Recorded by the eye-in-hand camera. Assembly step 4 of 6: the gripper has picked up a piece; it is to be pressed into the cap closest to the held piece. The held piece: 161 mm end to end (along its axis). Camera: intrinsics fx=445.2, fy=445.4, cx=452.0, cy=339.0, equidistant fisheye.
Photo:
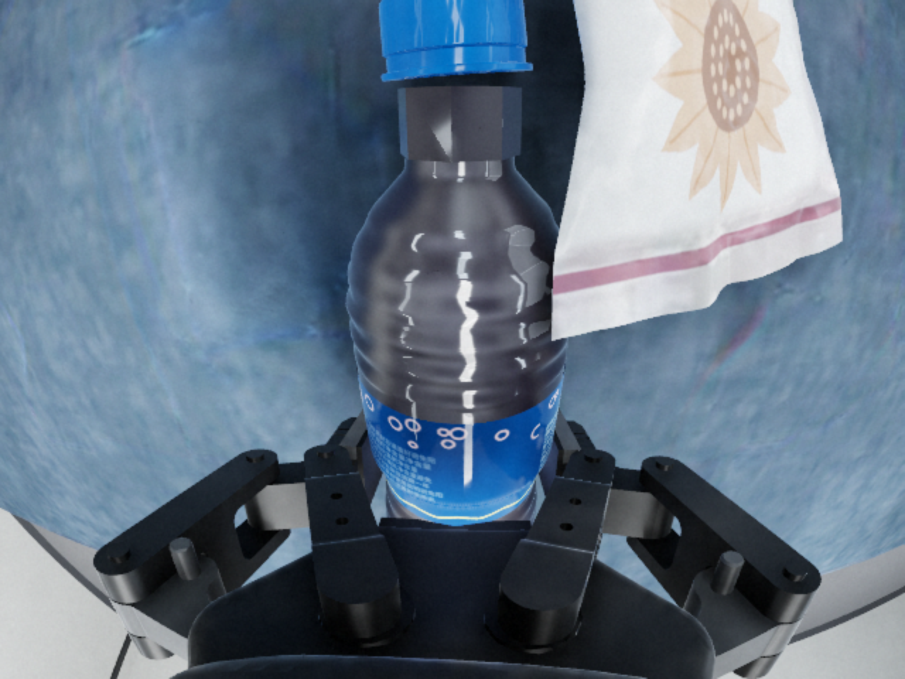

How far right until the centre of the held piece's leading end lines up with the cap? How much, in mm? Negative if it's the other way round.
0
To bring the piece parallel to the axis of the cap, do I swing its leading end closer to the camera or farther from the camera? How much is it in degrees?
closer, 1°
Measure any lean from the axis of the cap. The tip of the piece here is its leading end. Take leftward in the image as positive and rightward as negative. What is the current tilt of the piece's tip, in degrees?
-4°
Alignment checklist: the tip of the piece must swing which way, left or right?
left
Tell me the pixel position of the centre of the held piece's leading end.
(458, 86)
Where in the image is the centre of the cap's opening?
(457, 73)
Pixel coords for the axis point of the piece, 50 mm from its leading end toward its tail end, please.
(460, 296)
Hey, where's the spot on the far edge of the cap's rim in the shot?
(457, 74)
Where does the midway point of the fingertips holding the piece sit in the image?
(461, 436)
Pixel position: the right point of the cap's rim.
(515, 70)
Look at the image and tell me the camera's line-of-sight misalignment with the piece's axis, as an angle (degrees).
89°
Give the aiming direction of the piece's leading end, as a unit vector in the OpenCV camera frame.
[-0.01, -0.85, -0.53]
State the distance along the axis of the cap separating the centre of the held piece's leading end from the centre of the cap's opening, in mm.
3 mm
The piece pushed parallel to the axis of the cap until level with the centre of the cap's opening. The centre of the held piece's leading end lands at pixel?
(457, 73)
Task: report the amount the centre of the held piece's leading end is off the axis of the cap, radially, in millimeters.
4 mm
